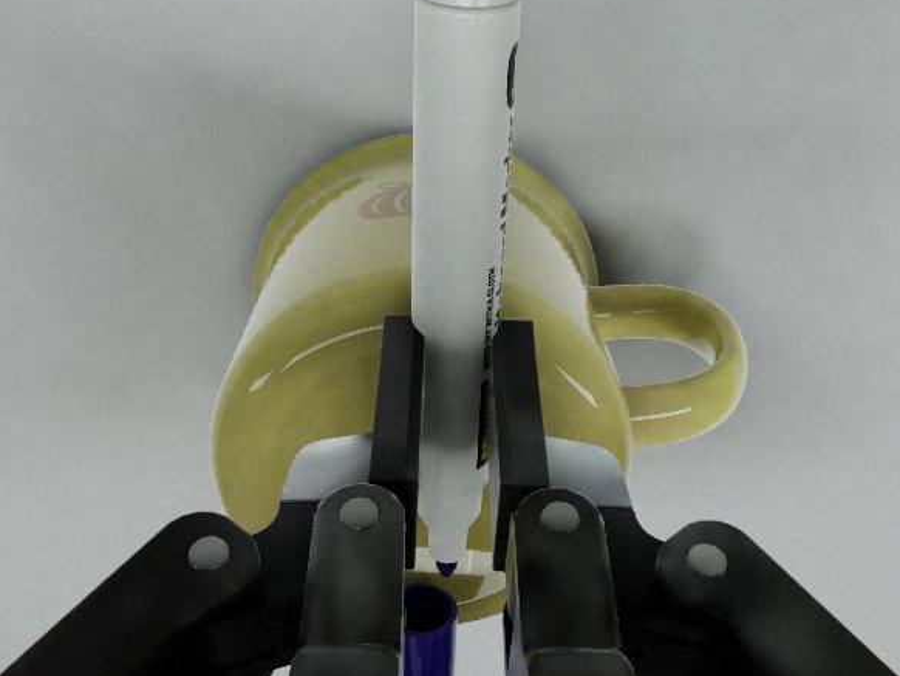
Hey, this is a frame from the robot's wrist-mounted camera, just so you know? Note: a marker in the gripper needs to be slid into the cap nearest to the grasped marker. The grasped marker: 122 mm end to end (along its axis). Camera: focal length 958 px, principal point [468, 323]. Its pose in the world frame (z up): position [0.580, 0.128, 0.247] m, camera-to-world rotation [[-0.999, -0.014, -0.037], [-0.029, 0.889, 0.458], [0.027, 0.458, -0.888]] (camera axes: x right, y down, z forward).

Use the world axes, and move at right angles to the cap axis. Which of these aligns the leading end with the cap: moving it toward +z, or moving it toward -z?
-z

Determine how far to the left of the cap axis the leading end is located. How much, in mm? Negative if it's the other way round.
-5

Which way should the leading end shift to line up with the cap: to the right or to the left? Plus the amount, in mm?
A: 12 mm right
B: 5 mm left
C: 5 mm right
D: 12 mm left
B

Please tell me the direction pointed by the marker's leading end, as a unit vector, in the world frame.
[0.01, 0.99, -0.11]

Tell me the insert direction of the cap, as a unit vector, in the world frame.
[0.00, 1.00, 0.01]

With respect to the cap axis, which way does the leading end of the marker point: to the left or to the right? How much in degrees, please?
0°

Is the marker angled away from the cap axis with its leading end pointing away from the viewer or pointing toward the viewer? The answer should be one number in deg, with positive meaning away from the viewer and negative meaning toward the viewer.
+7

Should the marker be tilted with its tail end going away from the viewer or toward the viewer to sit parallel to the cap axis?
away

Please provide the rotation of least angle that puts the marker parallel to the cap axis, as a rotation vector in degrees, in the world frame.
[7, 0, 0]

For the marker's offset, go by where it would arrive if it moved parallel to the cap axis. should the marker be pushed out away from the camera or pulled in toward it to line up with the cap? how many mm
pushed out away from the camera, 3 mm

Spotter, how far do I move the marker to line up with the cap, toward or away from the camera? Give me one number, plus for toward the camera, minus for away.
-3 mm

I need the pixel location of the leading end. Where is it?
[446, 575]

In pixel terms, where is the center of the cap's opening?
[420, 609]

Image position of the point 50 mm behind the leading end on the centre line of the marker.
[453, 378]

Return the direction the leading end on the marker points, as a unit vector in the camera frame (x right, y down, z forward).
[-0.04, 0.83, 0.55]

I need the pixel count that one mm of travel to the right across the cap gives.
4.7

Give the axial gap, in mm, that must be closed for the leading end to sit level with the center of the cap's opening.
12 mm

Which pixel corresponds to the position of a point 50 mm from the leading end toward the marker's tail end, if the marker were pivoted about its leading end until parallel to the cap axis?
[451, 360]

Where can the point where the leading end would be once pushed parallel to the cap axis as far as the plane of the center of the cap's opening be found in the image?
[445, 618]

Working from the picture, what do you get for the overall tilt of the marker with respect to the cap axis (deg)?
7°
